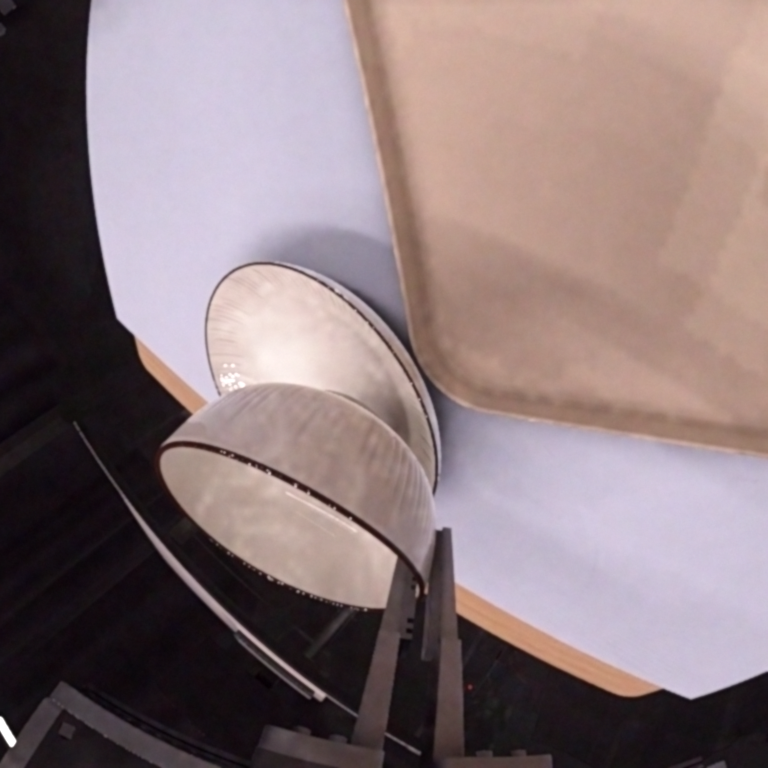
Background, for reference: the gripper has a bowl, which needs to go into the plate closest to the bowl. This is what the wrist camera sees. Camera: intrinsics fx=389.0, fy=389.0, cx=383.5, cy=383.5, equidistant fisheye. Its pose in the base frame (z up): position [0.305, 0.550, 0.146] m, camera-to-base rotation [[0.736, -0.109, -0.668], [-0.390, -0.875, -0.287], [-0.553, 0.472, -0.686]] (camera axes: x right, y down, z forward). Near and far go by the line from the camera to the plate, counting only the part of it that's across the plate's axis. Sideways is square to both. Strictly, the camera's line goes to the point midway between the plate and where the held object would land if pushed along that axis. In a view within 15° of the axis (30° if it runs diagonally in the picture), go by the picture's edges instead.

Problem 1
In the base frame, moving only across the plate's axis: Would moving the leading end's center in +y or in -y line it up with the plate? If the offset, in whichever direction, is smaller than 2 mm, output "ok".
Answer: +y

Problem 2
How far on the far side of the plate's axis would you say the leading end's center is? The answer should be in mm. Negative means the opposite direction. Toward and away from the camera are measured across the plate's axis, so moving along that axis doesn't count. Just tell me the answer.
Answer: -39.9

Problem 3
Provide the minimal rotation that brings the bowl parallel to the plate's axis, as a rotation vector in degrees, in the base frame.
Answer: [-13, -10, 0]

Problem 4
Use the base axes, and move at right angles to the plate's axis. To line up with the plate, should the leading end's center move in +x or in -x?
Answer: -x

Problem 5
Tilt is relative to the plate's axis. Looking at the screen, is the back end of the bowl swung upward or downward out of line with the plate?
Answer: downward

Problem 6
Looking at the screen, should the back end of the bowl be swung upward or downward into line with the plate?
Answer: upward

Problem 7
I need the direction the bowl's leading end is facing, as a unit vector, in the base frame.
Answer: [-0.17, 0.22, -0.96]

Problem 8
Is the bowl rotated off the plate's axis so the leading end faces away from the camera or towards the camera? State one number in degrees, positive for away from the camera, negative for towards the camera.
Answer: 5

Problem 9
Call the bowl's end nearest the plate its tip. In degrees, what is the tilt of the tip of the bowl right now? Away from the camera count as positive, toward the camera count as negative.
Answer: +5°

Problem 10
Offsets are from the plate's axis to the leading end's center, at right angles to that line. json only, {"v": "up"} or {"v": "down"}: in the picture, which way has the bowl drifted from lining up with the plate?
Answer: {"v": "down"}

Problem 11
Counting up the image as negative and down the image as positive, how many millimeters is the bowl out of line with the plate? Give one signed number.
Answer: +20.9 mm

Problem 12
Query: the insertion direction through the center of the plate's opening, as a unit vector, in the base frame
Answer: [0.00, 0.00, -1.00]

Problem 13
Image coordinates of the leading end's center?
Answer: (341, 432)

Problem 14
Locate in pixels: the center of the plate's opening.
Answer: (297, 416)

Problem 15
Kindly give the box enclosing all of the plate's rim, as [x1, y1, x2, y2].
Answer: [205, 265, 434, 530]

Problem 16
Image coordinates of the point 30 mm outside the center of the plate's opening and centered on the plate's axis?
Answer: (259, 445)

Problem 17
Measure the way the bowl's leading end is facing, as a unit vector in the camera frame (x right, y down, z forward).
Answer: [0.32, -0.63, 0.71]

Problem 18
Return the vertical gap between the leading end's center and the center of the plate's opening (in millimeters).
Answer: 10.1

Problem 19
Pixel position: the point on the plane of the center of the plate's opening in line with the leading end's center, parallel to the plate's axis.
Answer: (353, 421)

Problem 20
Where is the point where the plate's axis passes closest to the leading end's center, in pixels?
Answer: (284, 425)
